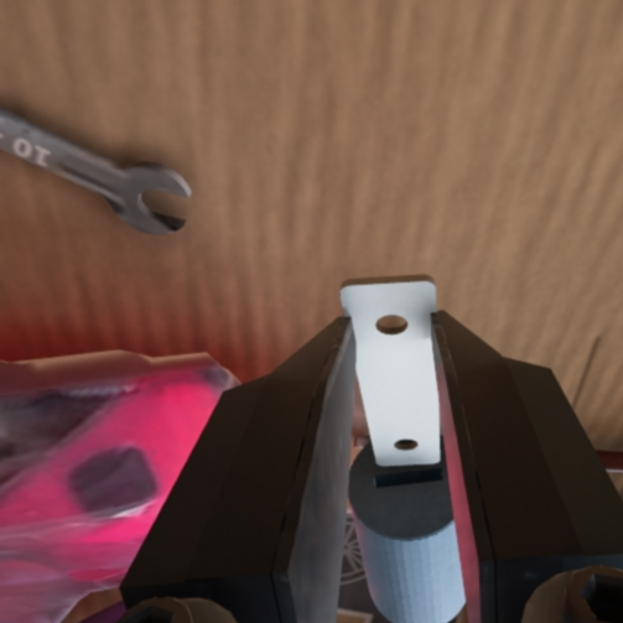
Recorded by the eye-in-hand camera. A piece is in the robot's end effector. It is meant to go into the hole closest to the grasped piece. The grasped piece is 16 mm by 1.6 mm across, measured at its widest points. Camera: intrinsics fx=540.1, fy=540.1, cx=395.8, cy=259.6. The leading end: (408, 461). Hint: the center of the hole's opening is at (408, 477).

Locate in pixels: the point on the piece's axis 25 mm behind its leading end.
(402, 411)
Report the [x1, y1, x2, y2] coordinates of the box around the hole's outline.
[374, 467, 443, 488]
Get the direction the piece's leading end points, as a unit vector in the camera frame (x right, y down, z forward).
[0.07, 0.70, 0.71]
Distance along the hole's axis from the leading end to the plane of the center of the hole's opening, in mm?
7.9 mm
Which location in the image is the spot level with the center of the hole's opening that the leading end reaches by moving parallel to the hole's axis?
(410, 480)
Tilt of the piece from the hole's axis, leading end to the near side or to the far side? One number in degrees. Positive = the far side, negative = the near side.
+11
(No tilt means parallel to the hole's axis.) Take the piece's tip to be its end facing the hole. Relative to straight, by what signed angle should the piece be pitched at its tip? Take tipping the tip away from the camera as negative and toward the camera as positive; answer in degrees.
+11°
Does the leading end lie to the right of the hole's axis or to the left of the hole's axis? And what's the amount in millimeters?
right, 0.4 mm
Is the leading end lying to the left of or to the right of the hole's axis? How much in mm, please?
right, 0.4 mm
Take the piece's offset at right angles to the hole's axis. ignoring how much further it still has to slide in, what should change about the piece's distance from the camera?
make it farther
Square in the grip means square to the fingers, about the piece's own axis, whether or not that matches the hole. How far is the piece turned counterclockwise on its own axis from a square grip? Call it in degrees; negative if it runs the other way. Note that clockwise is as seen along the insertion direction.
-1
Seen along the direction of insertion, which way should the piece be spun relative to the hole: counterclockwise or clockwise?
It should be spun counterclockwise.
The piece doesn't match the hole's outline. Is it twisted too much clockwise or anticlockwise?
clockwise
